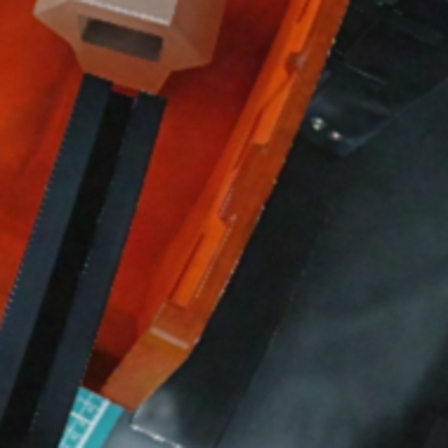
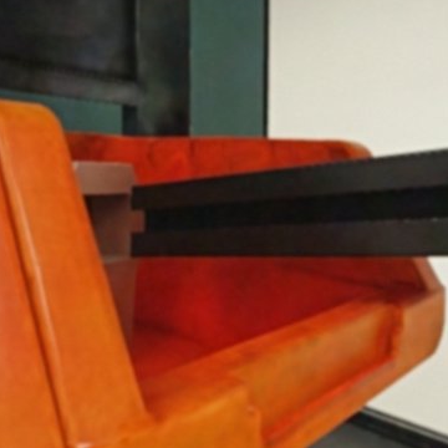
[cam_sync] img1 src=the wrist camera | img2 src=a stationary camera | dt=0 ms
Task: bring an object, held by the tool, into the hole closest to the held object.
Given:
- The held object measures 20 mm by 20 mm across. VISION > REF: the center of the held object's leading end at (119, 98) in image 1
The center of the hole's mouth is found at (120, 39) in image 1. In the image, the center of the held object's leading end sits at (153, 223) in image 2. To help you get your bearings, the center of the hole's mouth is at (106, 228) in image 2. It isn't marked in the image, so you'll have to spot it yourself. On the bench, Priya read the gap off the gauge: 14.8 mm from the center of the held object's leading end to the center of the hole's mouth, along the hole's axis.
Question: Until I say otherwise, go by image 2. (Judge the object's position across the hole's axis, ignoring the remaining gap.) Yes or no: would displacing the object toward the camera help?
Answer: Yes
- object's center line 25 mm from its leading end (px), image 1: (88, 198)
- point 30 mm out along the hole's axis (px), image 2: (187, 236)
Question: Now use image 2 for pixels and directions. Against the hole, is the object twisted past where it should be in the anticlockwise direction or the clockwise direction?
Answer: clockwise
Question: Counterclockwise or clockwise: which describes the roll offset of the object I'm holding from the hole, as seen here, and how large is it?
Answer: Clockwise, 7.4°.
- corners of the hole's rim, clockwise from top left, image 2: (79, 194), (130, 193), (129, 258), (79, 268)
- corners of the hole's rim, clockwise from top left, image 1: (76, 13), (163, 37), (159, 63), (81, 41)
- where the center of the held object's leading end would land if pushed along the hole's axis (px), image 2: (116, 220)
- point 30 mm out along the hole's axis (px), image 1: (83, 155)
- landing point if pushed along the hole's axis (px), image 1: (137, 41)
